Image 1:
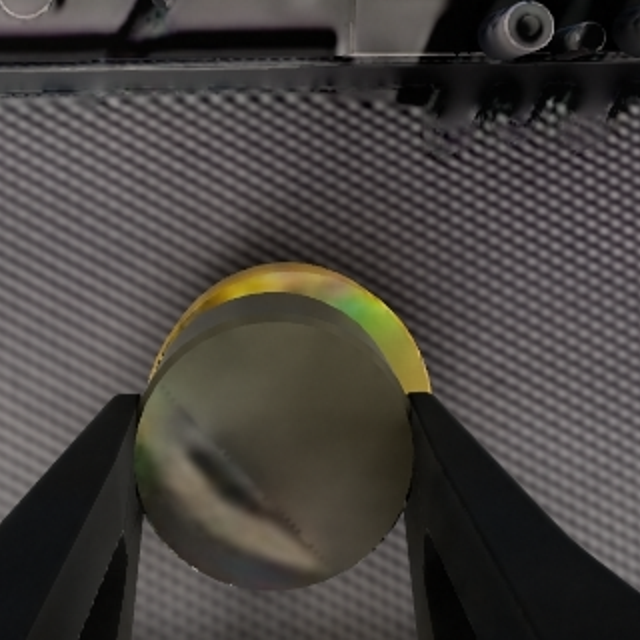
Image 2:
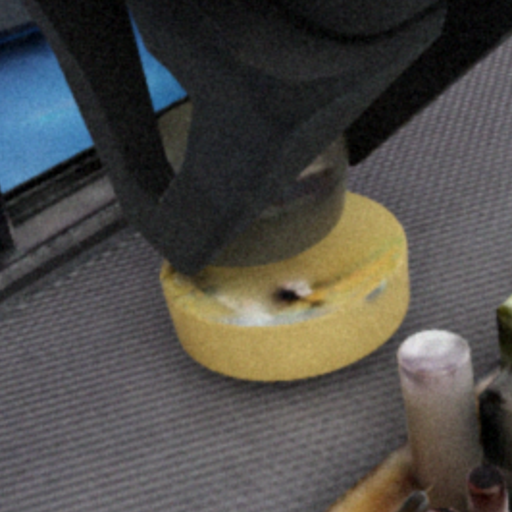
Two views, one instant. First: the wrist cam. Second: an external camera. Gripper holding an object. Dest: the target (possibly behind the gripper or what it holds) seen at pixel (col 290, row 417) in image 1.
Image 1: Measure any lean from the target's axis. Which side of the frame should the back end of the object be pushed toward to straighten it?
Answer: Right
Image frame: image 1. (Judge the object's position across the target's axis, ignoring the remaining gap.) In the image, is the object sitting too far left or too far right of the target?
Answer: Left
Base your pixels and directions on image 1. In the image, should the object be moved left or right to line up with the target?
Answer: Right
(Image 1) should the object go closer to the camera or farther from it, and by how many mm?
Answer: farther from the camera, 4 mm
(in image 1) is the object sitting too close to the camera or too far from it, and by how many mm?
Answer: too close to the camera, 4 mm
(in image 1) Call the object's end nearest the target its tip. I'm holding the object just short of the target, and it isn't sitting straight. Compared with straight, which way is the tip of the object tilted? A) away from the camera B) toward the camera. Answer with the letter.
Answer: B
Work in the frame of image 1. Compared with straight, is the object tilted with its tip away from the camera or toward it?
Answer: It's tilted with its tip toward the camera.
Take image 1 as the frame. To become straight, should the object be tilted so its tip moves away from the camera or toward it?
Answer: It should be tilted so its tip moves away from the camera.
